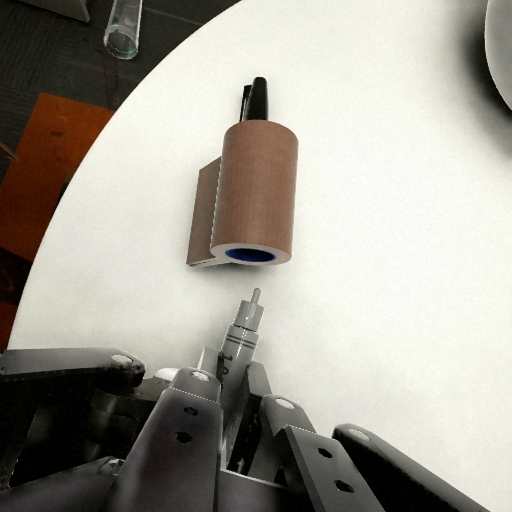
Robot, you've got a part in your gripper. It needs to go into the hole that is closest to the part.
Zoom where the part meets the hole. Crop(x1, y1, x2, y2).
crop(140, 210, 360, 430)
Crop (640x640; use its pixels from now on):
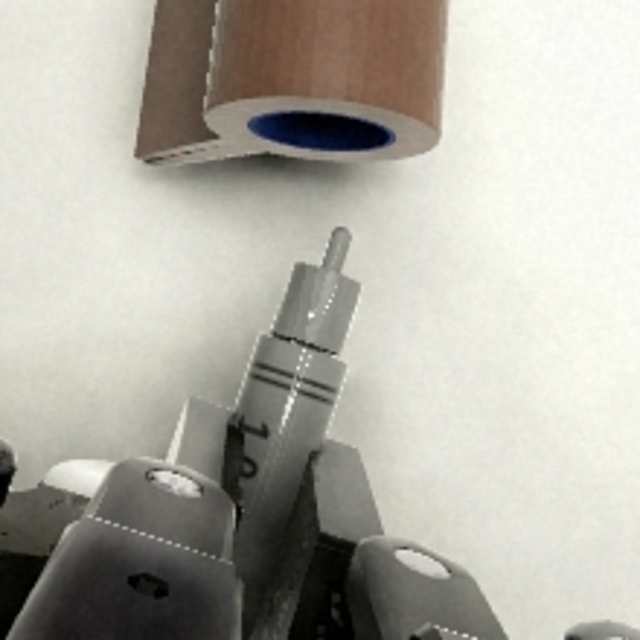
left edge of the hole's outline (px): (253, 126)
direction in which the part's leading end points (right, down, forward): [0.31, -0.92, 0.25]
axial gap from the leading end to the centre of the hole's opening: 11.8 mm

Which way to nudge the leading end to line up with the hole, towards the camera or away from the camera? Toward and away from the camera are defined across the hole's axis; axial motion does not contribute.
towards
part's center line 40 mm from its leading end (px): (242, 534)
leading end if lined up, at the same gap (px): (313, 220)

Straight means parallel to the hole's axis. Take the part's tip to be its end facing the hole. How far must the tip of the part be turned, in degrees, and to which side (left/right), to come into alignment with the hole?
13 degrees, left

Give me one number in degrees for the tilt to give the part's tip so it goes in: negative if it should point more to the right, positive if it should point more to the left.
+13°
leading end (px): (344, 227)
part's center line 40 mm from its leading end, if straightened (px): (317, 550)
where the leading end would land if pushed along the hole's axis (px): (351, 141)
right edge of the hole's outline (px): (389, 138)
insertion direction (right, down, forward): [0.09, -0.96, 0.26]
